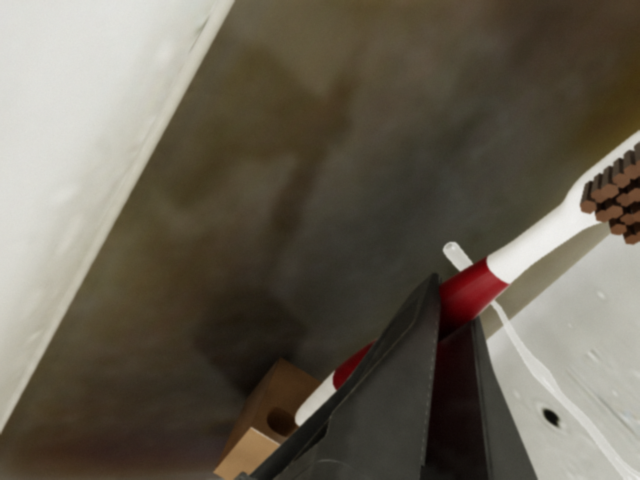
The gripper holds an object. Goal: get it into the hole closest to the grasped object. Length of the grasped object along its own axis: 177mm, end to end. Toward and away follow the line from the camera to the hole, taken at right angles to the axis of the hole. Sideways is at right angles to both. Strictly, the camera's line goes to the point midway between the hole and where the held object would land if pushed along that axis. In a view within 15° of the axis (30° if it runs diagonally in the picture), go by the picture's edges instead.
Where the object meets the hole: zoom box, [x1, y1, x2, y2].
[210, 370, 320, 480]
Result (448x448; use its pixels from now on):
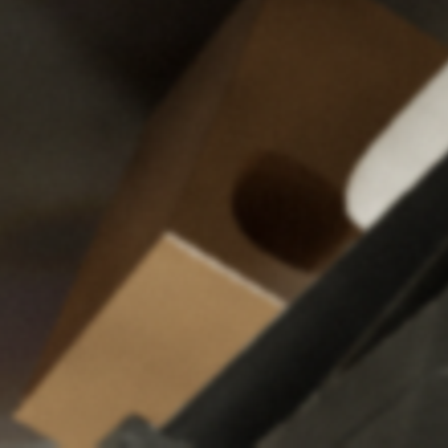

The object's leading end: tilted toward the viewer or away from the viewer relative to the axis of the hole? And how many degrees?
away, 9 degrees
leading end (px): x=360, y=212
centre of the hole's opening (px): x=291, y=211
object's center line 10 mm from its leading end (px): x=410, y=175
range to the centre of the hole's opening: 23.5 cm
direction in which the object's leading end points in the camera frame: [-0.51, 0.58, 0.63]

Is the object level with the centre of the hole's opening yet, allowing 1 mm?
no
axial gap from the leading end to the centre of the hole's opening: 5.8 mm
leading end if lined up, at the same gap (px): x=318, y=180
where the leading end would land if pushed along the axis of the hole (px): x=333, y=242
